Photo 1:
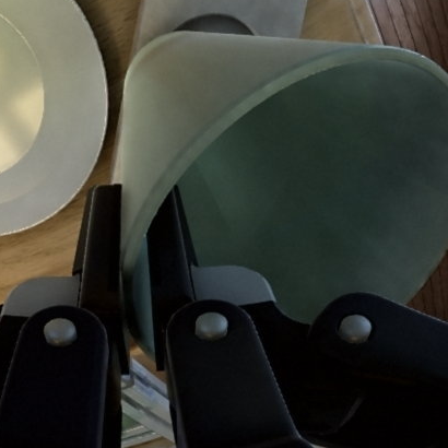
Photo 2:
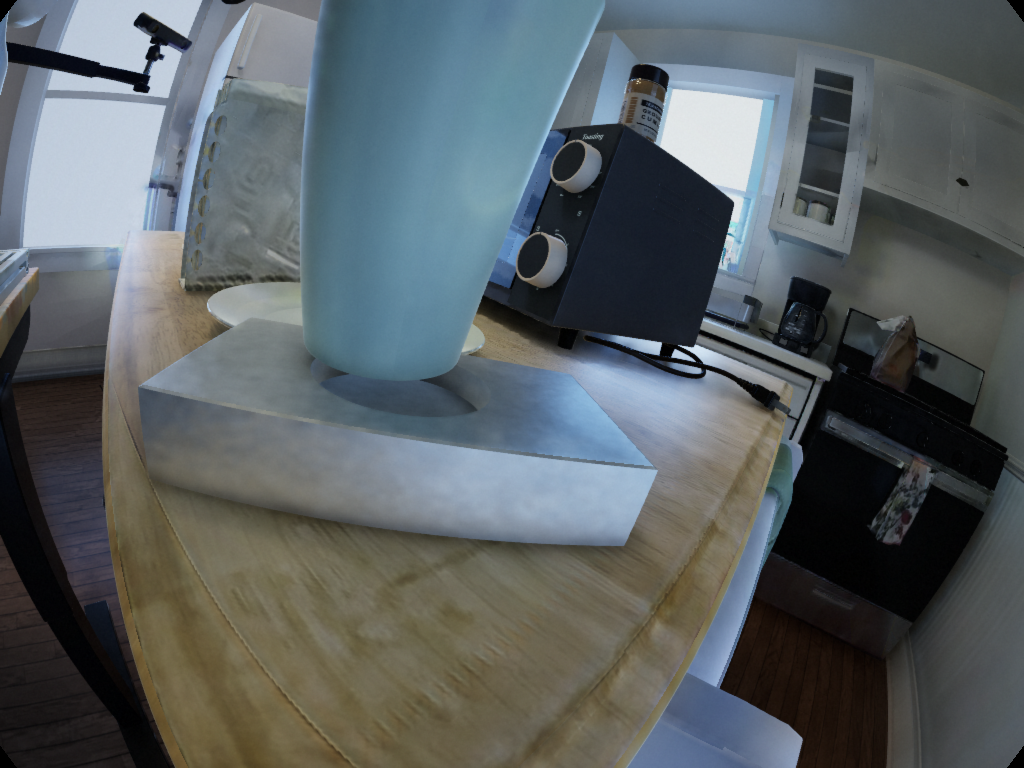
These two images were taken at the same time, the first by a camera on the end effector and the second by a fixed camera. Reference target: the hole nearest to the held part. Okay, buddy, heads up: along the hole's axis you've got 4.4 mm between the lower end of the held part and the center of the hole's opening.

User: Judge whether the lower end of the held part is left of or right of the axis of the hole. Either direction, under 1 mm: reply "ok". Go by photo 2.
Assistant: left
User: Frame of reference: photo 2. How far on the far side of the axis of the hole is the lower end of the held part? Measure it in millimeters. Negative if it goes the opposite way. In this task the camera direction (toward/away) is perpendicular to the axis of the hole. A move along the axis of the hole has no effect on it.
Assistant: +15.5
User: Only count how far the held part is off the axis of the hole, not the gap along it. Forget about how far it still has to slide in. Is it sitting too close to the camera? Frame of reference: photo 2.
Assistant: No
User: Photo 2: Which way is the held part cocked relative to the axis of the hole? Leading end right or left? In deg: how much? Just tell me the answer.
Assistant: right, 1°
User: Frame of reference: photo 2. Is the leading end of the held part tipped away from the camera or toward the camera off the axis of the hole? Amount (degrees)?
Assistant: away, 6°
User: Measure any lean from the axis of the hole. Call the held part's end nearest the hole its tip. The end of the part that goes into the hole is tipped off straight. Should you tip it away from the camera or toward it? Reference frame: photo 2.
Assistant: toward
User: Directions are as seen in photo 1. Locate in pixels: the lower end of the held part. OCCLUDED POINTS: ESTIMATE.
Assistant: (181,87)
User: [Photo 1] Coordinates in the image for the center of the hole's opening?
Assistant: (214,73)
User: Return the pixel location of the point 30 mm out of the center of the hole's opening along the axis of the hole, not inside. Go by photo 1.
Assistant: (230,88)
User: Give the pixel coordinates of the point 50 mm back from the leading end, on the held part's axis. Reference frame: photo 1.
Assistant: (215,126)
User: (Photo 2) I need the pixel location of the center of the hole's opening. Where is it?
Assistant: (401,376)
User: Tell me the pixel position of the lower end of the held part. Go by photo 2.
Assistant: (381,345)
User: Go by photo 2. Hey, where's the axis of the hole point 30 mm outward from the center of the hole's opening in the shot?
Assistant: (419,282)
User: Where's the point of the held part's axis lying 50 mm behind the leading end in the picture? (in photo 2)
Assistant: (407,199)
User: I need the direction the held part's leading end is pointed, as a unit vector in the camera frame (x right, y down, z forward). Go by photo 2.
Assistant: [-0.24, 0.88, 0.40]
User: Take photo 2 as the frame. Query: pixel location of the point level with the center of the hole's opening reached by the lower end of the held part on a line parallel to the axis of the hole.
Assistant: (379,357)
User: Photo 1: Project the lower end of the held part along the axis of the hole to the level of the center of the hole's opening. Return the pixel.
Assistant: (179,85)
